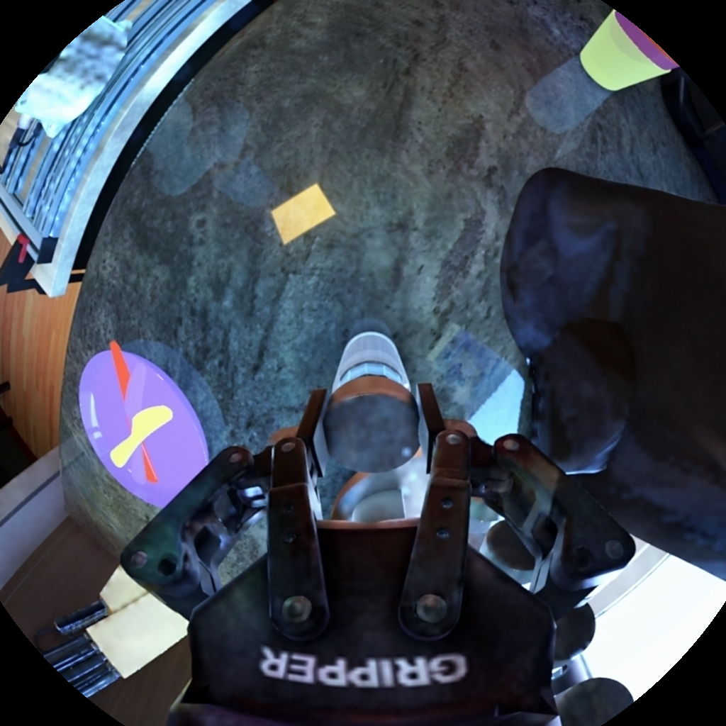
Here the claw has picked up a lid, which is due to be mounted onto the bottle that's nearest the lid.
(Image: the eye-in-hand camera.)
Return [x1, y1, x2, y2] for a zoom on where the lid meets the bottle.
[250, 320, 420, 490]
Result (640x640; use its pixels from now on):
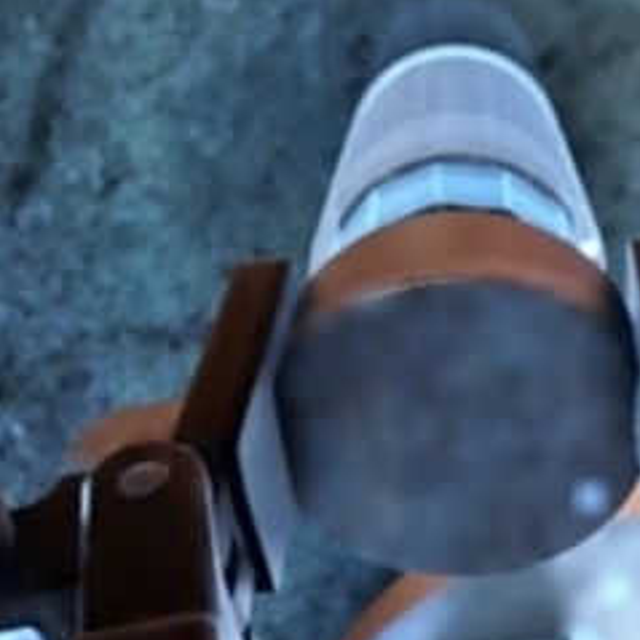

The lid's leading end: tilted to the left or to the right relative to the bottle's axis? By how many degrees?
right, 1°

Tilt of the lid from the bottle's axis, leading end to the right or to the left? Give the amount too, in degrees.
right, 1°

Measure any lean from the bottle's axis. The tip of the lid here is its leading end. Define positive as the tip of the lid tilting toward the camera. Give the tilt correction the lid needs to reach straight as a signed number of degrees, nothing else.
-8

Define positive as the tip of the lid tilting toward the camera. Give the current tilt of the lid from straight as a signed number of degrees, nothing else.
8

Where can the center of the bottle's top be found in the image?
(458, 324)

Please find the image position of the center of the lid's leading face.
(460, 365)

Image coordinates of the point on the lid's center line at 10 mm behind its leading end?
(460, 415)

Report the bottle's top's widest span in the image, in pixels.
279 px

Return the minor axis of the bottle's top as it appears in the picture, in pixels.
251 px

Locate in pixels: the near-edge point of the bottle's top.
(455, 191)

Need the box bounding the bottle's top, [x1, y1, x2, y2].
[318, 191, 598, 444]

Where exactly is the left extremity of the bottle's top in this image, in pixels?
(318, 326)

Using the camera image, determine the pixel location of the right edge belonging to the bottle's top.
(598, 321)

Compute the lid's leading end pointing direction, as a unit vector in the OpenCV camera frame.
[0.04, -0.41, 0.91]

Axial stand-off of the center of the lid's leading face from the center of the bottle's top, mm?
11.9 mm

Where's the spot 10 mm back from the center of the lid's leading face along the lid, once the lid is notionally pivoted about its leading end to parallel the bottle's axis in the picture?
(461, 405)

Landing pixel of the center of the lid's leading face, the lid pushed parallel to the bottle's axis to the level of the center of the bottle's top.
(460, 325)

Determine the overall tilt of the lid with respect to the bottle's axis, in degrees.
8°
